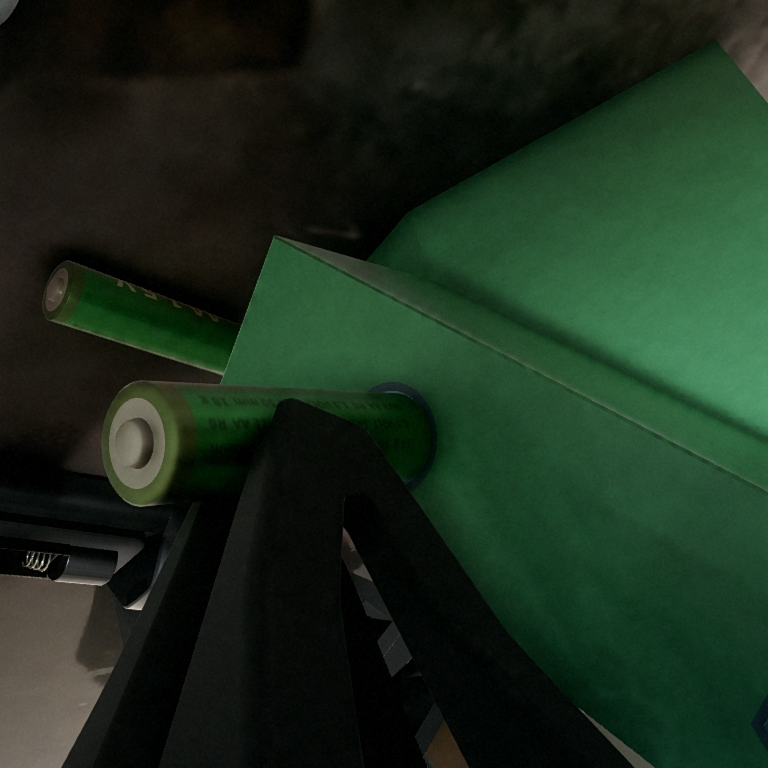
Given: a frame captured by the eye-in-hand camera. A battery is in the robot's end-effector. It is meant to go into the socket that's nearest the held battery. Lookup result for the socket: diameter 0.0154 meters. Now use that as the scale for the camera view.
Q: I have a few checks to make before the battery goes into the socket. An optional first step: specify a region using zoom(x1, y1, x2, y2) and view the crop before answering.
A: zoom(90, 220, 500, 630)
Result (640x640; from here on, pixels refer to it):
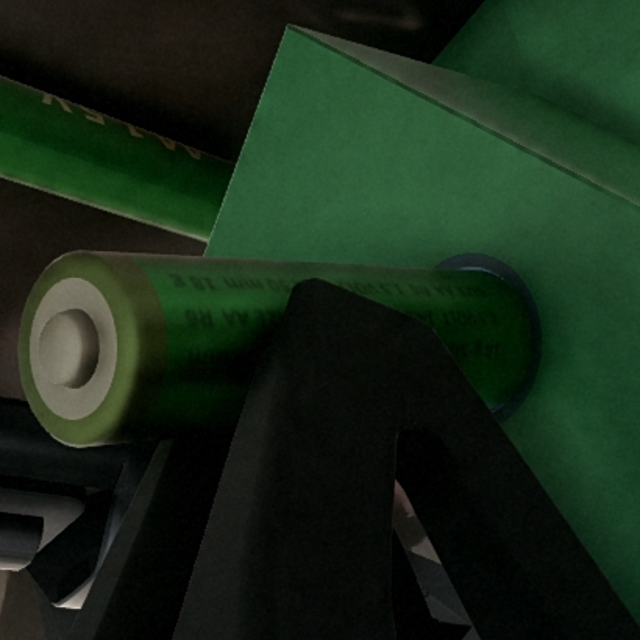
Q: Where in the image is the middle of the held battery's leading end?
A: (478, 340)
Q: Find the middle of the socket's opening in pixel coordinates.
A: (468, 342)
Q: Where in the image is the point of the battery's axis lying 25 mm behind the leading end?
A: (304, 343)
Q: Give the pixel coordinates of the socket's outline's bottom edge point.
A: (465, 418)
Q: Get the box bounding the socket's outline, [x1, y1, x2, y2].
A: [410, 266, 529, 418]
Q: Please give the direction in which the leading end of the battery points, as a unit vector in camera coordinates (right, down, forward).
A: [0.61, 0.04, 0.79]
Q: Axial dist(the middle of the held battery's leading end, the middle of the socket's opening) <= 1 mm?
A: Yes
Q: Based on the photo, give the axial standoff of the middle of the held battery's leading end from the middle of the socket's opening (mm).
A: 0.4 mm
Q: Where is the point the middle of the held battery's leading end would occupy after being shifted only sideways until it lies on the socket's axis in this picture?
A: (465, 342)
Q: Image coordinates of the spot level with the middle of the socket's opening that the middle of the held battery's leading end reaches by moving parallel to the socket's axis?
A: (480, 340)
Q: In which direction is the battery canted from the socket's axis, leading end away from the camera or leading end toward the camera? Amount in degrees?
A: Away, 1.2°
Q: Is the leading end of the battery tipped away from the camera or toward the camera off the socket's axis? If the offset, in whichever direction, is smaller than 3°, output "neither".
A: neither
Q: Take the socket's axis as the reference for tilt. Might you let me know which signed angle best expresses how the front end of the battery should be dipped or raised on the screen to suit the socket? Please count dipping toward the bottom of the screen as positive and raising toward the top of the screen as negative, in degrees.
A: +1.9°
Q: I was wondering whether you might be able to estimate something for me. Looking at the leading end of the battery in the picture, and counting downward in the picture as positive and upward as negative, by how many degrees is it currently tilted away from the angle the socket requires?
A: -1.9°
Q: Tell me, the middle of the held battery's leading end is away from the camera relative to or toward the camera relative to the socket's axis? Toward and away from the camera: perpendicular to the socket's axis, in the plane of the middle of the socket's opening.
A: Toward
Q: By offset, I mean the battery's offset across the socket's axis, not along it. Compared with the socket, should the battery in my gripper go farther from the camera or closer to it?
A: It should go farther from the camera.
